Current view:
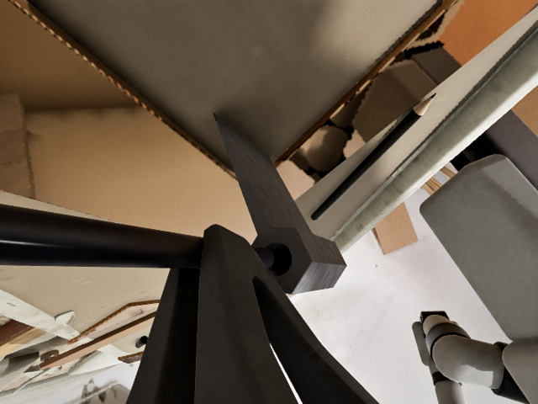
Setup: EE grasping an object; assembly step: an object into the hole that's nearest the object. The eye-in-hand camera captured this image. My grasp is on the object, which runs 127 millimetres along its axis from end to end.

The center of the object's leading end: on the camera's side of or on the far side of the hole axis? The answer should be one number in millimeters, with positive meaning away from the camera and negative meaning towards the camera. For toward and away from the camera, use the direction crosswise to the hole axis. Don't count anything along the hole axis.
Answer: 2.9
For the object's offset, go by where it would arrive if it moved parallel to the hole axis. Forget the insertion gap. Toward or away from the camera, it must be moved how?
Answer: Toward the camera
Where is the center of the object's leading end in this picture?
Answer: (265, 258)
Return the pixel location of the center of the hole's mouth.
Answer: (276, 259)
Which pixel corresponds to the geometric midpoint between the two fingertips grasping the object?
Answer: (212, 240)
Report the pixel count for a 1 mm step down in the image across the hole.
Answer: 3.0
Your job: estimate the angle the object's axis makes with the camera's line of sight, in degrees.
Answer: 25
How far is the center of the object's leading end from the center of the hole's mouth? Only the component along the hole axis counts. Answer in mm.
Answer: 2.2 mm
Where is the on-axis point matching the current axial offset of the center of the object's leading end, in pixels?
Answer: (273, 258)
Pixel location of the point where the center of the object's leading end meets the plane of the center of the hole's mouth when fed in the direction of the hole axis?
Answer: (268, 259)
